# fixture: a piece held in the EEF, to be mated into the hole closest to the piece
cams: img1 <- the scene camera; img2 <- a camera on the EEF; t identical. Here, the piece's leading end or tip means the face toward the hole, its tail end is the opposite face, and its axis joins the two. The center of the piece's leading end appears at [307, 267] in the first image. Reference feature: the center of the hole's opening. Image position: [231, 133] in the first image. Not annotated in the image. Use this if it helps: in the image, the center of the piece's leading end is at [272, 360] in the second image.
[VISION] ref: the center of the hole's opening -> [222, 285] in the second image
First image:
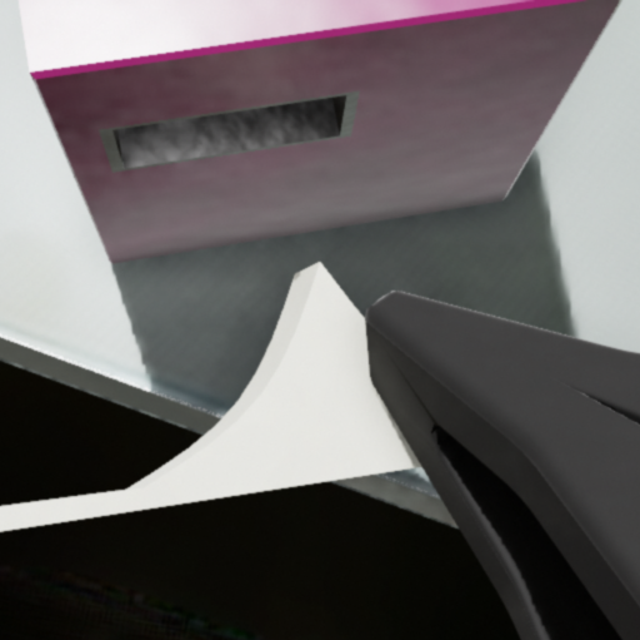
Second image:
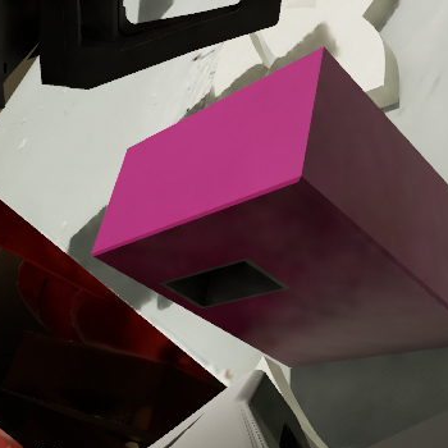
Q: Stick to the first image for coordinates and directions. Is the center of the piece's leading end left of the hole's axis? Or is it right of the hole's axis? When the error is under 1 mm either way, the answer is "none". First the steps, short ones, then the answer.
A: Leading end at [307, 267], hole at [231, 133]
Gap along the axis ≈ 13.7 mm
Pushed straight in, it lands at [288, 161]
Its miss has a component of 50.0 px right
Scale that way ≈ 8.39 px/mm
Offset = 50.0 / 8.39 = 6.0 mm
Final answer: right
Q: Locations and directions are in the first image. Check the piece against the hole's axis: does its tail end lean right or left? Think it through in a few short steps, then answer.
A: Leading end at [307, 267]
20 mm back along its center line: [330, 429]
If it were straight, that would be at [337, 427]
The difference has a component of 7.4 px left
At about 8.26 px/mm, that's 7.4 / 8.26 = 0.9 mm
Its tail end leans asin(0.9 / 20) = 3° that way, so its leading end points right
Final answer: left
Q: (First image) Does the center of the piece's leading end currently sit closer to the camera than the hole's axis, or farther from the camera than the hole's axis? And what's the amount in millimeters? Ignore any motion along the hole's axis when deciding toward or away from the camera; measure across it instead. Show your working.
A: The first image: leading end at [307, 267], hole at [231, 133]
The second image: leading end at [272, 360], hole at [222, 285]
Let g be the gap along the axis, d the offset away from the first image's camera, and s the offset to the right in the first image
s ≈ 6.0 mm
In the first image it looks 17.5 mm out along the axis: 0.94 g + 0.34 d - 0.01 s = 17.5
In the second image it looks 14.4 mm across the axis (right is positive): 0.81 d + 0.59 s = 14.4
Solving: g = 13.8 mm, d = 13.4 mm
Final answer: farther, 13.4 mm
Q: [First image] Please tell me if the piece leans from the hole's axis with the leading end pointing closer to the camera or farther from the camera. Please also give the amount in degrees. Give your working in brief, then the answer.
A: If it were straight, the piece would be seen about 76° from end-on
It's seen about 83° from end-on
Its tail end leans 83 - 76 = 7° farther from the camera, so its leading end points closer to the camera
Final answer: closer, 7°
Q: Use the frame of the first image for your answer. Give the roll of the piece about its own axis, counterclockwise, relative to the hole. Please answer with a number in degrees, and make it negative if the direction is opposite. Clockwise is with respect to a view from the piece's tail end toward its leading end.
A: -17
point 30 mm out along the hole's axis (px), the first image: [278, 388]
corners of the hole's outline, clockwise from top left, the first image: [112, 130], [346, 95], [339, 135], [124, 168]
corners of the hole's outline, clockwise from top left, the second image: [164, 283], [244, 261], [283, 288], [203, 306]
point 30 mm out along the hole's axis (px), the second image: [192, 416]
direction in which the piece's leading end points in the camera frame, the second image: [0.12, -0.92, 0.38]
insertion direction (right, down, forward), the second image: [0.16, -0.86, 0.48]
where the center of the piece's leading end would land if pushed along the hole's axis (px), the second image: [281, 304]
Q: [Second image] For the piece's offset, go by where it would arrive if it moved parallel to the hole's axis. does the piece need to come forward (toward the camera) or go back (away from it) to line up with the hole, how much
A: forward, 4.0 mm
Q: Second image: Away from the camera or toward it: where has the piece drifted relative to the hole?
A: Away from it
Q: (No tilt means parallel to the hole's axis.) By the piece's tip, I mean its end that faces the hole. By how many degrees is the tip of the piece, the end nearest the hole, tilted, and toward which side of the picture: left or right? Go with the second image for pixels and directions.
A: 3° to the left
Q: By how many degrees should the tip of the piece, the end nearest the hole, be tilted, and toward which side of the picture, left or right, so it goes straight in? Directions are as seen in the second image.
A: 3° to the right
